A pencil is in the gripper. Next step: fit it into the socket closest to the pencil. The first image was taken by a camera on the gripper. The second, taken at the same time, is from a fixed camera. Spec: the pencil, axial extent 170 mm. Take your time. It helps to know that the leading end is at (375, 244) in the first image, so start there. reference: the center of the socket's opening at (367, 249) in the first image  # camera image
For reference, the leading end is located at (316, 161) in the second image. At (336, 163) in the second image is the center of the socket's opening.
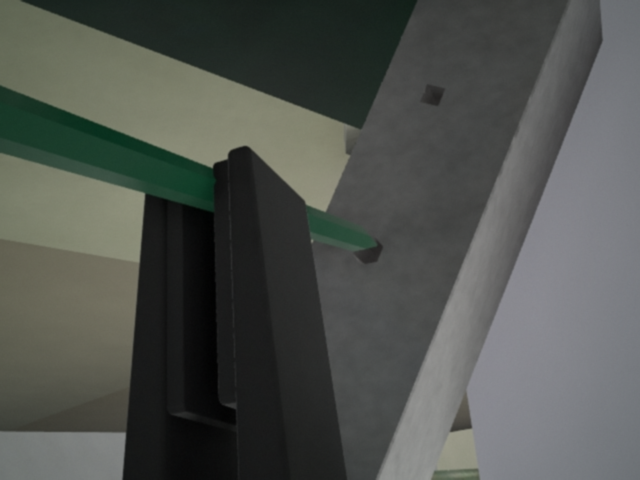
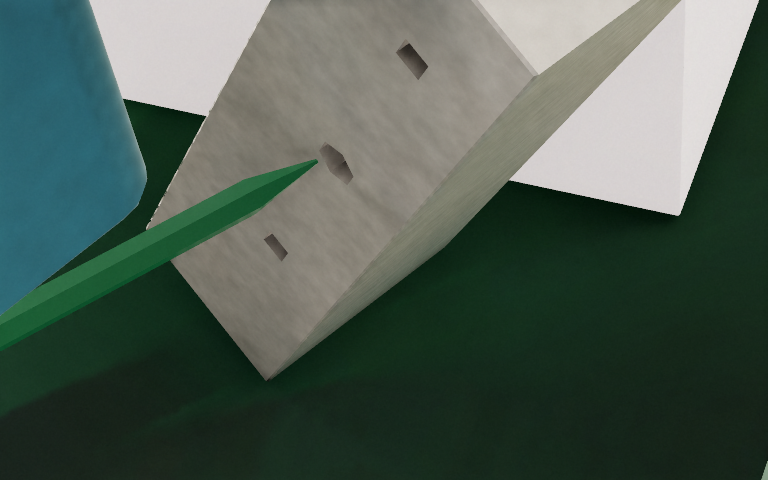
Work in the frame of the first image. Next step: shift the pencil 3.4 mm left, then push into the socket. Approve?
No. Tilt the pencil's rear end 11 deg up in the image, pivoting on its leading end. Then make that move, and guide it straight in.
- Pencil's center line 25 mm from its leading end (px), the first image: (349, 235)
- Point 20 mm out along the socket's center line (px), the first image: (344, 229)
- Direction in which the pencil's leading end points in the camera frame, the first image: [0.35, 0.10, 0.93]
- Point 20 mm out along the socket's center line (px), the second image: (257, 220)
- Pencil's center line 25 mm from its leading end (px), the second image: (217, 214)
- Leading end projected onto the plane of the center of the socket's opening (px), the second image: (324, 155)
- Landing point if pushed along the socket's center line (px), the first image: (378, 246)
